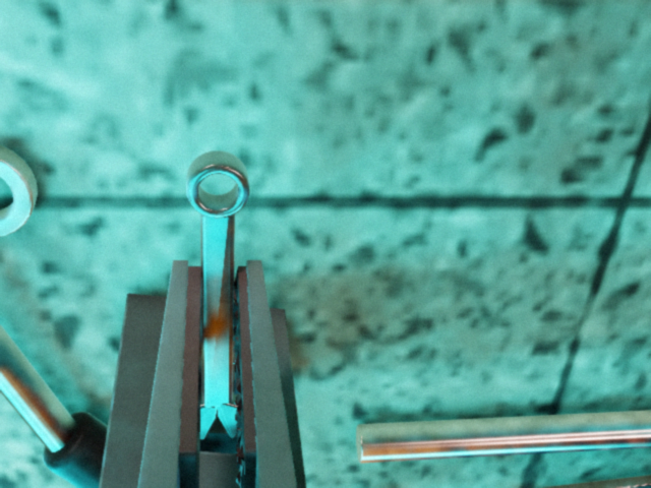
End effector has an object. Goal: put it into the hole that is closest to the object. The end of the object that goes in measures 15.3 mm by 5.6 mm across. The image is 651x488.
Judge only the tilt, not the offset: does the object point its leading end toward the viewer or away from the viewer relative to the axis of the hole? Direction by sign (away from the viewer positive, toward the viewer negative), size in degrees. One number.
0
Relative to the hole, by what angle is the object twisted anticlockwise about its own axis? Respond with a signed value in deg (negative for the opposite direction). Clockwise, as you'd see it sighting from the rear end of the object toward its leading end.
1
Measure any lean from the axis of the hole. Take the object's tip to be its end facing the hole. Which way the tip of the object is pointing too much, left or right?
It points too much to the right.
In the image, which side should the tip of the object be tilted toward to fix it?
Left
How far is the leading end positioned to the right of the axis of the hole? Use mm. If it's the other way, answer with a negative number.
-3.4
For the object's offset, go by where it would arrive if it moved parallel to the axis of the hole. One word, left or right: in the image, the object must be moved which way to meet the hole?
right
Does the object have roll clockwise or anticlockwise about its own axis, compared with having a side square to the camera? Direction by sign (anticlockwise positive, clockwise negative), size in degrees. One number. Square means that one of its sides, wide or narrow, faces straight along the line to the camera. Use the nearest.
2
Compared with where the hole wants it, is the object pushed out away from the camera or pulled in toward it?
Pushed out
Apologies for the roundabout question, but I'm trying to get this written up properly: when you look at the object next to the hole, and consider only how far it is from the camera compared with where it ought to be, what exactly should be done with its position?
Move it closer to the camera
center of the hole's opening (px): (228, 443)
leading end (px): (217, 433)
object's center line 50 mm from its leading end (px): (217, 276)
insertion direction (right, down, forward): [-0.23, 0.81, 0.53]
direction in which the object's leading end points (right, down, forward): [-0.08, 0.84, 0.54]
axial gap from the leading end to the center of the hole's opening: 1.7 mm
